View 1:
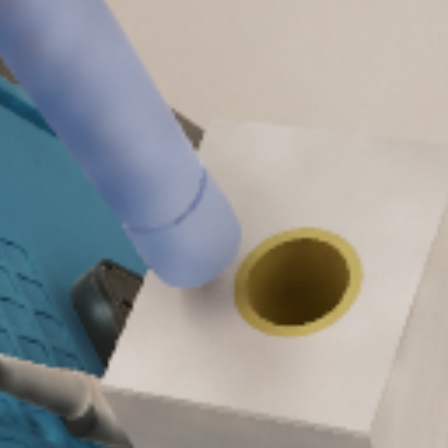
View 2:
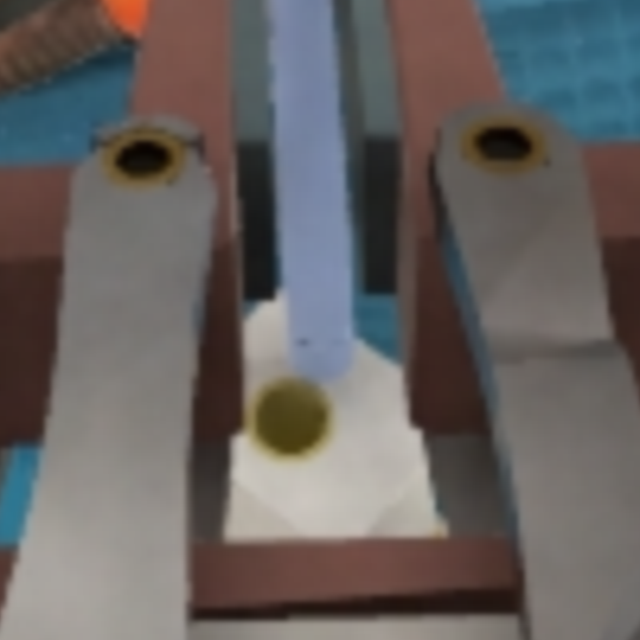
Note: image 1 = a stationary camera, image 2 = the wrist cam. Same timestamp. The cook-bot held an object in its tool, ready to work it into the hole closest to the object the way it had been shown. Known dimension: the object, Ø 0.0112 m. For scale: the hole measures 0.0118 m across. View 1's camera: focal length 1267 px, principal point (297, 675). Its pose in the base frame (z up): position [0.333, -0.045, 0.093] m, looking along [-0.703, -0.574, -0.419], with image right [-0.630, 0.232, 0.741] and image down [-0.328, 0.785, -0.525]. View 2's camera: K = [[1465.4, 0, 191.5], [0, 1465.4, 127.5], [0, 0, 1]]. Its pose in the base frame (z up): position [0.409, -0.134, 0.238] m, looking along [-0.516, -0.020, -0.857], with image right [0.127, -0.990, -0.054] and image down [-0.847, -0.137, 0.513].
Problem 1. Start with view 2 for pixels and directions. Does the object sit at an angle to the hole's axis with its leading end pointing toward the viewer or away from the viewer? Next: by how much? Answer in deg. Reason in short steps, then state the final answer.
If it were straight, the object would be seen about 25° from end-on
It's seen about 33° from end-on
Its tail end leans 33 - 25 = 8° away from the viewer, so its leading end points toward the viewer
Answer: Toward, 8 deg
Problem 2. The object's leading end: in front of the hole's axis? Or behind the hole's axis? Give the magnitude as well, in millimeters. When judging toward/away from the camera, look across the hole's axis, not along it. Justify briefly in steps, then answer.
View 2: leading end at (321, 358), hole at (289, 419)
View 1: leading end at (200, 251), hole at (297, 281)
Let g be the gap along the axis, d the offset away from view 2's camera, and s the offset to the right in view 2
s ≈ 6.4 mm
In view 2 it looks 8.9 mm out along the axis: 0.39 g + 0.92 d - 0.03 s = 8.9
In view 1 it looks 6.2 mm out along the axis: 0.64 g - 0.17 d + 0.75 s = 6.2
Solving: g = 4.3 mm, d = 8.0 mm
Answer: Behind, 8.0 mm
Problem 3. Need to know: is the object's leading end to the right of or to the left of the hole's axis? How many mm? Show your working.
Leading end at (321, 358), hole at (289, 419)
Gap along the axis ≈ 4.4 mm
Pushed straight in, it lands at (322, 369)
Its miss has a component of 38.9 px to the right
Scale that way ≈ 6.11 px/mm
Offset = 38.9 / 6.11 = 6.4 mm
Answer: Right, 6.4 mm
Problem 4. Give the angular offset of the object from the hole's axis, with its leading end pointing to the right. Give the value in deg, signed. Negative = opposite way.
-1
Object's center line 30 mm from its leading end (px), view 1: (66, 50)
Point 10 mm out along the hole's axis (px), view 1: (278, 220)
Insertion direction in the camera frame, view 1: [0.19, 0.35, 0.92]
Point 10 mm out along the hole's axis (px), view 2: (285, 394)
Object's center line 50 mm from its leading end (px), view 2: (309, 157)
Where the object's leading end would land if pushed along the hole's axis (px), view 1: (210, 277)
